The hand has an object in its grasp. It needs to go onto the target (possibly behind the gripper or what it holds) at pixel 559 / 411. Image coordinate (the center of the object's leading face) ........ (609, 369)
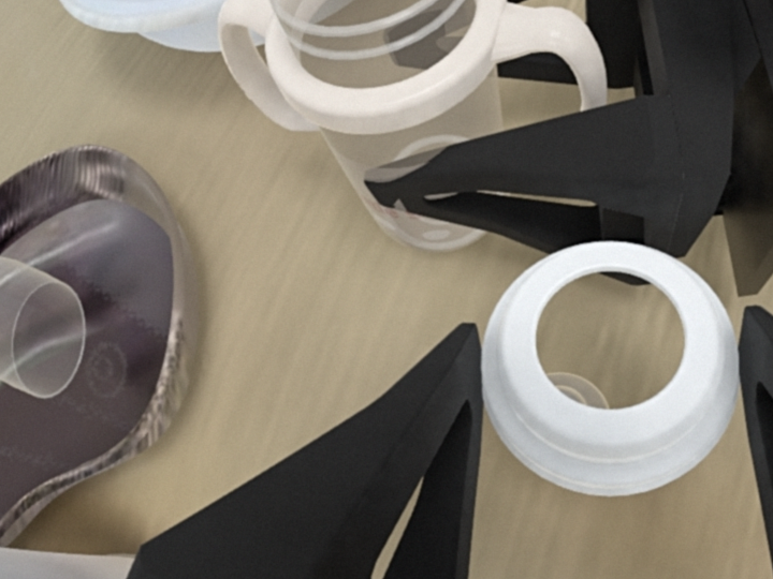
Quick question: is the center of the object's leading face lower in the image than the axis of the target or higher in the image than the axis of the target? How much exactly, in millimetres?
8.2 mm higher
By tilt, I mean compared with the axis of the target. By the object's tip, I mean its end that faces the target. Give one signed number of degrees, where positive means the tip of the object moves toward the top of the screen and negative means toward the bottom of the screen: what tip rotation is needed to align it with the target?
4
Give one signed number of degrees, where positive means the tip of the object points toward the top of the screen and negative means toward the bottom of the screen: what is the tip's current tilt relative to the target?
-4
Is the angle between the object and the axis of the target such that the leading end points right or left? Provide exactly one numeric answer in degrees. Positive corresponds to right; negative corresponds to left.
4
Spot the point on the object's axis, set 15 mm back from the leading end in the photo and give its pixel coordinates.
(610, 349)
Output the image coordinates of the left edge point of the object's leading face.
(483, 364)
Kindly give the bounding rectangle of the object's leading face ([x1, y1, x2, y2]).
[483, 254, 736, 496]
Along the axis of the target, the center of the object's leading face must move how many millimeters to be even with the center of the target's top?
Can't tell exactly when looking along the axis: roughly 3 to 17 mm. A side view would settle it.
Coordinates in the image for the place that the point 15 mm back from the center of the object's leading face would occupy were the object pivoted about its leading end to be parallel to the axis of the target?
(616, 355)
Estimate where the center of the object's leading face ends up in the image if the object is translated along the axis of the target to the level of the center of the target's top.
(607, 375)
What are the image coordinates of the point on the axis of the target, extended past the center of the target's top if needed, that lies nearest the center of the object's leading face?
(559, 407)
